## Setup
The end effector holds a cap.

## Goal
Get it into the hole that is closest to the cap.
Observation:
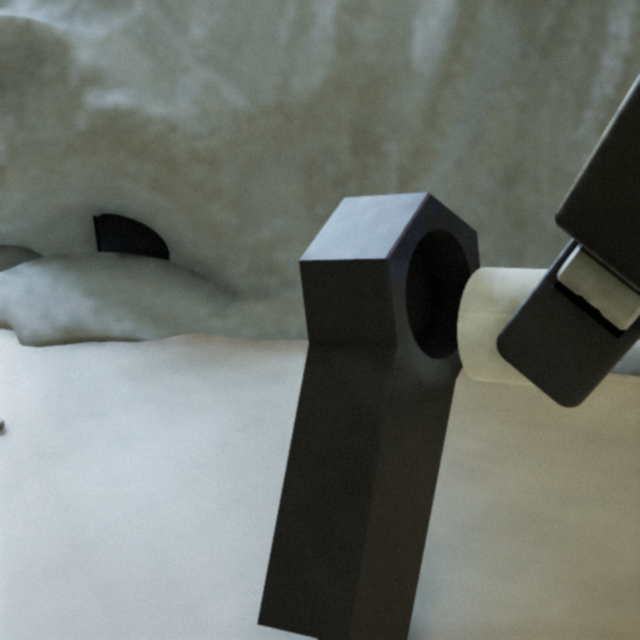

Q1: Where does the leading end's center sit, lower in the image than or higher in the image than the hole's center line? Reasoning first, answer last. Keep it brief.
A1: Leading end at [482, 324], hole at [440, 294]
Gap along the axis ≈ 7.5 mm
Pushed straight in, it lands at [453, 323]
Its miss has a component of 29.1 px down in the image
Scale that way ≈ 4.34 px/mm
Offset = 29.1 / 4.34 = 6.7 mm
Answer: Lower

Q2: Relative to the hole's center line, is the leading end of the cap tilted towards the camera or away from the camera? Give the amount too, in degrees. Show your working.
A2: Leading end at [482, 324]
10 mm back along its center line: [523, 326]
If it were straight, that would be at [522, 324]
The difference has a component of 1.3 px away from the camera
At about 2.0 px/mm, that's 1.3 / 2.0 = 0.6 mm
Its rear end leans asin(0.6 / 10) = 3° that way, so its leading end points towards the camera
Answer: 3° towards

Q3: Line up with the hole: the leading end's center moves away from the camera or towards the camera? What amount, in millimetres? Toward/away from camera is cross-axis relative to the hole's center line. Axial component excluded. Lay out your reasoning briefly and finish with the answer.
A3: Leading end at [482, 324], hole at [440, 294]
Gap along the axis ≈ 7.5 mm
Pushed straight in, it lands at [453, 323]
Its miss has a component of 13.5 px away from the camera
Scale that way ≈ 2.18 px/mm
Offset = 13.5 / 2.18 = 6.2 mm
Answer: 6.2 mm towards

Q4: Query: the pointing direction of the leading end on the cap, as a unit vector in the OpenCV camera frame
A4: [-0.84, -0.06, 0.54]

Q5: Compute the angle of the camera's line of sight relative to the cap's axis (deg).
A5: 66

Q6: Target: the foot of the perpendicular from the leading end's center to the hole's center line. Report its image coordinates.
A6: [469, 294]

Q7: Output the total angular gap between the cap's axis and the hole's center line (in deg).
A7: 5
